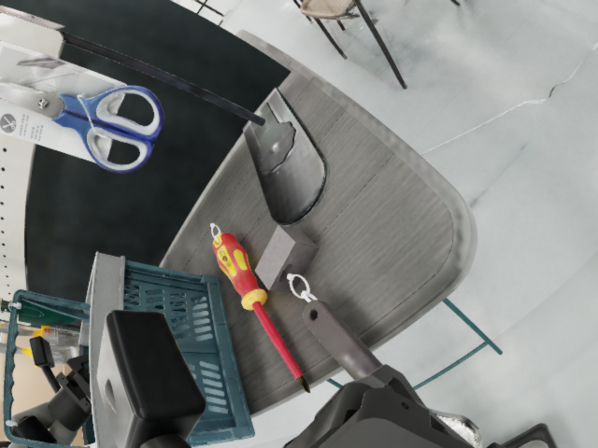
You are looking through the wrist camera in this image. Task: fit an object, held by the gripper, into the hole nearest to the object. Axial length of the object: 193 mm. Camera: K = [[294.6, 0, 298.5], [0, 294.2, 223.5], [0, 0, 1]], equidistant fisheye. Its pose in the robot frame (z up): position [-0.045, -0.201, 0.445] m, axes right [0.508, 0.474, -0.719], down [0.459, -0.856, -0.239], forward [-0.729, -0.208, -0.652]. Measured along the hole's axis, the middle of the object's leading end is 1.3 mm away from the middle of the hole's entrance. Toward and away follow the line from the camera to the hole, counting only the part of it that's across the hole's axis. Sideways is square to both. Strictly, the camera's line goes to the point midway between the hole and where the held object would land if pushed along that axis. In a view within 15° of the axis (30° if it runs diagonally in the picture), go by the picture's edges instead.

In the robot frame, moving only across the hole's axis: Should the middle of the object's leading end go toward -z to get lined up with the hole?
no
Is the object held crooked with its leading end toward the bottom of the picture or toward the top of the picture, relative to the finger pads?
down
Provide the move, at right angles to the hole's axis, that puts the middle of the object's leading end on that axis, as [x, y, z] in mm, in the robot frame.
[0.0, -0.3, 2.2]
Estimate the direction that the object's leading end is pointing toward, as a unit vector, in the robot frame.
[-1.00, -0.02, 0.00]
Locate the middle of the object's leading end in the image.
x=288, y=274
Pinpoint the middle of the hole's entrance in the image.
x=285, y=273
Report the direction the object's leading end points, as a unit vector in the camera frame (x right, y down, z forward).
[-0.51, -0.44, 0.74]
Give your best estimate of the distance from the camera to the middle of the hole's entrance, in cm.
23.8 cm
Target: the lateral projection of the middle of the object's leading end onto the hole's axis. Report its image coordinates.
x=286, y=274
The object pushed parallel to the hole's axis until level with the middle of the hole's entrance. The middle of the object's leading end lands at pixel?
x=287, y=273
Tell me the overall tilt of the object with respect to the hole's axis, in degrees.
1°
